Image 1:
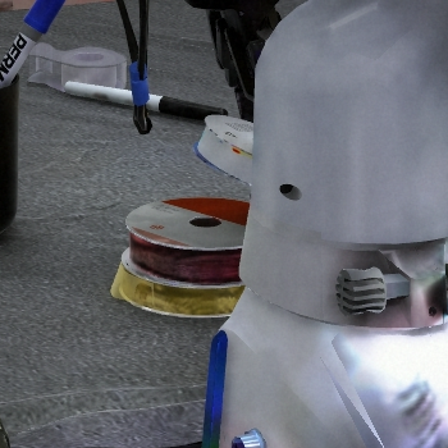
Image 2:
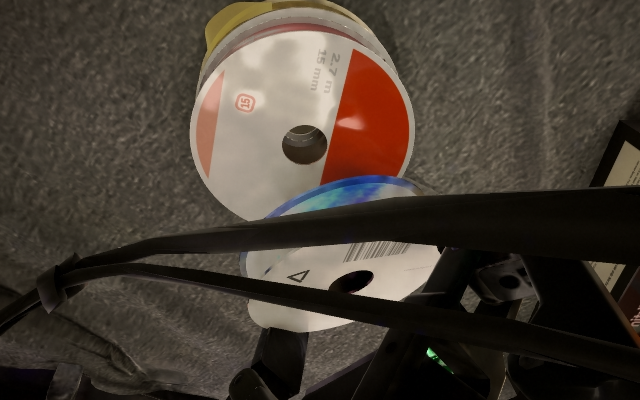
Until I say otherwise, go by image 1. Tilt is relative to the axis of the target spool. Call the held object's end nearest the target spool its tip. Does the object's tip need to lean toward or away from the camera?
It needs to lean away from the camera.
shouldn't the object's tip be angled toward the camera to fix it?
no
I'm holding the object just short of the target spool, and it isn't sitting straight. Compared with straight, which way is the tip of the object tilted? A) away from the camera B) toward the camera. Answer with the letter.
B
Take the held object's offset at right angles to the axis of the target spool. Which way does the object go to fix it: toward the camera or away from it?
Away from the camera, 3.2 mm.
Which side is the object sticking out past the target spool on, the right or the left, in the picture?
right
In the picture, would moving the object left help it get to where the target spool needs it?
Yes
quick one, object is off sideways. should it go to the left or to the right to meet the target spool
to the left
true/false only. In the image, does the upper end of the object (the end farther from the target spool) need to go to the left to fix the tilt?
true
